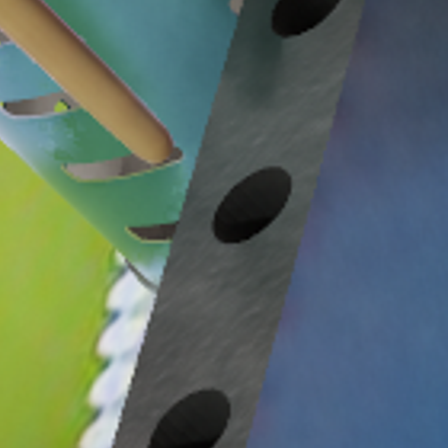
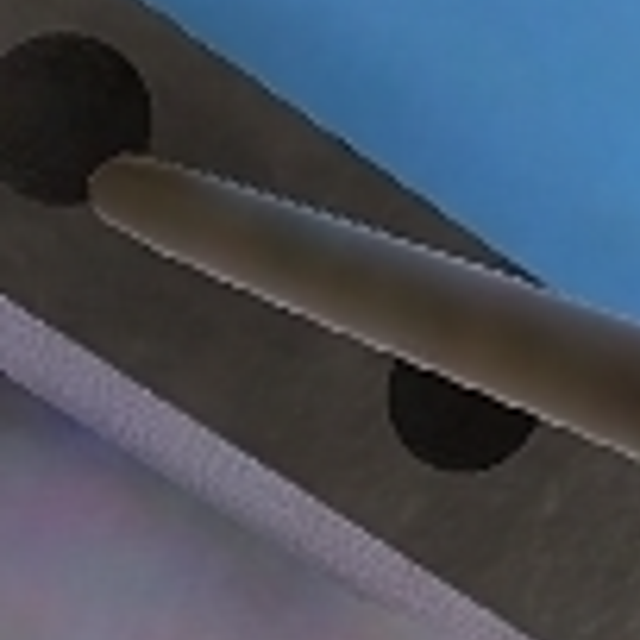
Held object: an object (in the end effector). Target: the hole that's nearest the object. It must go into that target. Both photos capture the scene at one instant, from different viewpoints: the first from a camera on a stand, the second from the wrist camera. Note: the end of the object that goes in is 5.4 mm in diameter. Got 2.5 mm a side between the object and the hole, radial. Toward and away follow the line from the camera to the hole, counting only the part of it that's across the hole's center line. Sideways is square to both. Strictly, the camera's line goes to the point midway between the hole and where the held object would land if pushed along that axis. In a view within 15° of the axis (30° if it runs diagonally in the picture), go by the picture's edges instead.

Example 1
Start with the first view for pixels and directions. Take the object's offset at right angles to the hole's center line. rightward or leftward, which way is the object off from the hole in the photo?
leftward
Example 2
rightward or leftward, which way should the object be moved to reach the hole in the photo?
rightward
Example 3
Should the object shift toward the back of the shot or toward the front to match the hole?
Toward the front
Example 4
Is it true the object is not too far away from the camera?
No
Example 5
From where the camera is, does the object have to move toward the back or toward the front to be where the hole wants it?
front
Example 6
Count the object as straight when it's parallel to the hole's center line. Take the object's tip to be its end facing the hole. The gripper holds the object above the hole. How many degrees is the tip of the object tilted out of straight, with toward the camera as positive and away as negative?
+3°
